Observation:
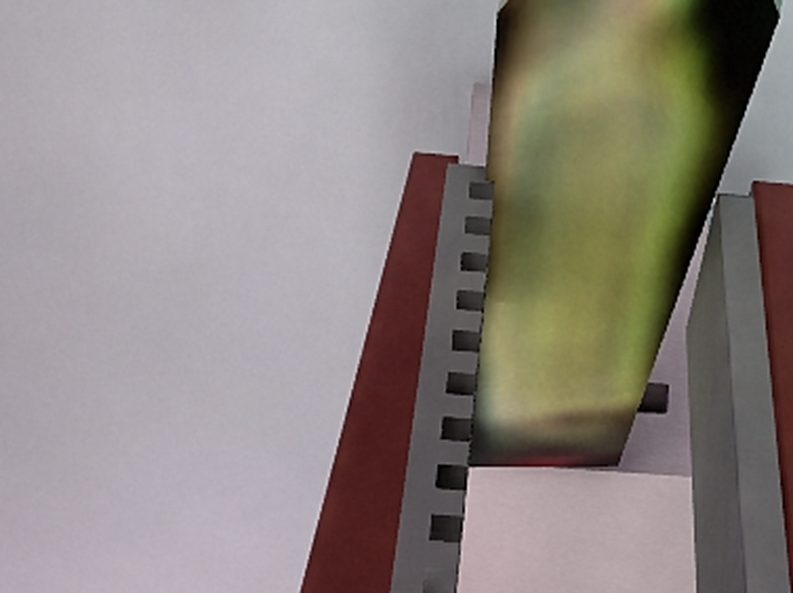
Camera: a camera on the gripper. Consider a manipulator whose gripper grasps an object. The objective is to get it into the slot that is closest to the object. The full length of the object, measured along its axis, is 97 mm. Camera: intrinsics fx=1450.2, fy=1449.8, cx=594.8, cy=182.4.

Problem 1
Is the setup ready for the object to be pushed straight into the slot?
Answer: No. Tilt the object's back end 17° farther from the camera, pivoting on its leading end. Move the object 4.4 mm right and 11.3 mm farther from the camera. Then guide it straight in.

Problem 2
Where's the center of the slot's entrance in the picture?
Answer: (589, 397)

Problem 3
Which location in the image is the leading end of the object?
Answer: (544, 454)

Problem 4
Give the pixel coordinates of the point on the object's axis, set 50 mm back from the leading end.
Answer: (585, 232)

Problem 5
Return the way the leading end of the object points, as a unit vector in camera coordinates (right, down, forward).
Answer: [-0.10, 0.55, 0.83]

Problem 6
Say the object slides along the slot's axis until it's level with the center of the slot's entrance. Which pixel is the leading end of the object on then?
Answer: (542, 462)

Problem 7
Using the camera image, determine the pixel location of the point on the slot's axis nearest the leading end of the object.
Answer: (591, 389)

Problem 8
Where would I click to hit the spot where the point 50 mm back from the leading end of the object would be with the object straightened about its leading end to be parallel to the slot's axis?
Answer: (593, 115)
